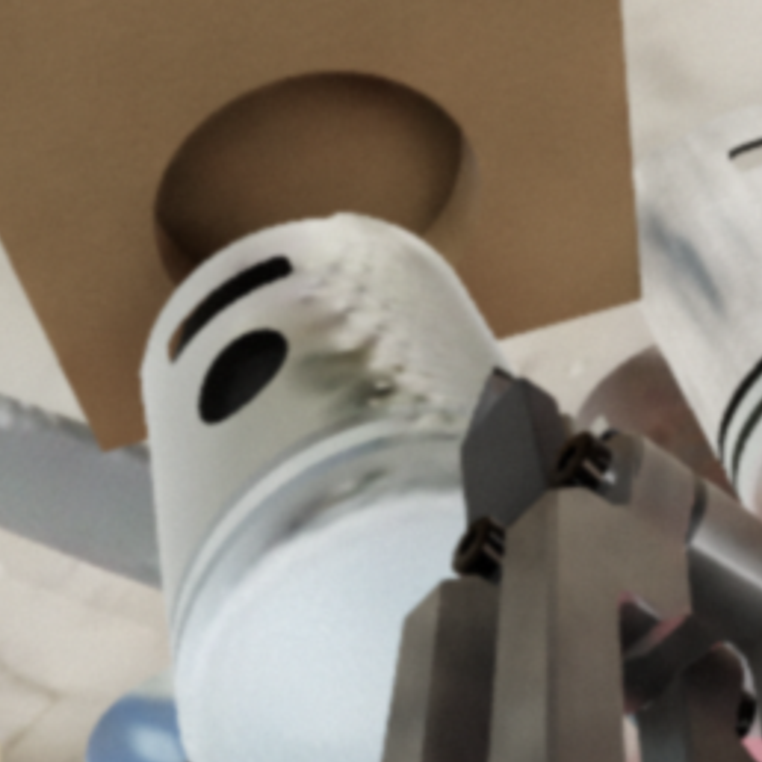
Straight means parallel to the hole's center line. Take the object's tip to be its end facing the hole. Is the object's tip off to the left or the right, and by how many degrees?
The left, 3°

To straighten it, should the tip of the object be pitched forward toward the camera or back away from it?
The tip should be pitched forward toward the camera.

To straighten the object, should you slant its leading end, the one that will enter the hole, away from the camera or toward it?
toward

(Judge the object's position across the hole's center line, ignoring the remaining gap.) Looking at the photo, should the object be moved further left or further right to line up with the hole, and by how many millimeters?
Further right, 8 mm

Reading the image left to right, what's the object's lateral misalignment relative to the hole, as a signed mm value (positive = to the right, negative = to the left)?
-8 mm

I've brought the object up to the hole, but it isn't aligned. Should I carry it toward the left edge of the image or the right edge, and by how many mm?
The right edge, 8 mm

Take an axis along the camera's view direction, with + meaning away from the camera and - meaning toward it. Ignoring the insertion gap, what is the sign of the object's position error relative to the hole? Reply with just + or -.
+

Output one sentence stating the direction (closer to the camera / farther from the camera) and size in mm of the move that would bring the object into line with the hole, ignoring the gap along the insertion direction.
Move it 12 mm closer to the camera.
